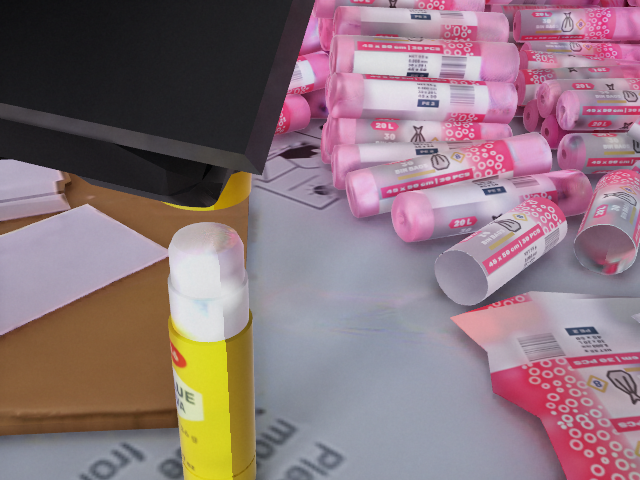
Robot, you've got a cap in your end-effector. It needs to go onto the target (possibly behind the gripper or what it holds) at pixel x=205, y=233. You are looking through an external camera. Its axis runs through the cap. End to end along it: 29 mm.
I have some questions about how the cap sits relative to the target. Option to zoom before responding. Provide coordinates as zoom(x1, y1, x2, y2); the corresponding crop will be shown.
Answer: zoom(130, 150, 270, 290)
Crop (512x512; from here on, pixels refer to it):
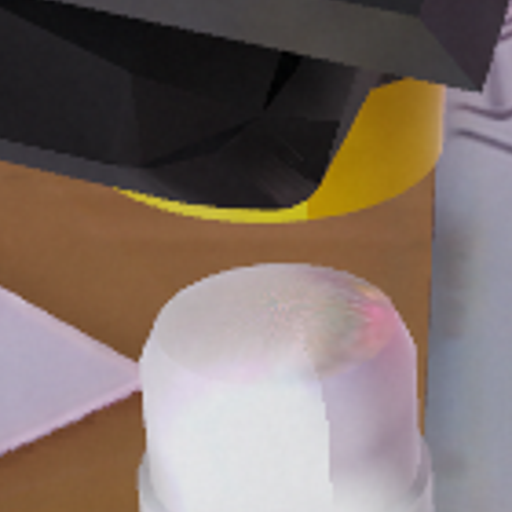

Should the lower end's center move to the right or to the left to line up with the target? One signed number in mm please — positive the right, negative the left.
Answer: 0.2

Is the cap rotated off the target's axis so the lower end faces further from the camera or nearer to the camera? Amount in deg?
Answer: 1.6 deg further

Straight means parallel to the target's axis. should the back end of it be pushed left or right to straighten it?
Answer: left
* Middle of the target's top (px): (275, 304)
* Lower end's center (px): (262, 134)
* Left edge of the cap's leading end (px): (76, 135)
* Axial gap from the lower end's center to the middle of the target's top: 14.0 mm
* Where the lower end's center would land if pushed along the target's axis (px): (273, 304)
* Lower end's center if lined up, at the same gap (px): (264, 134)
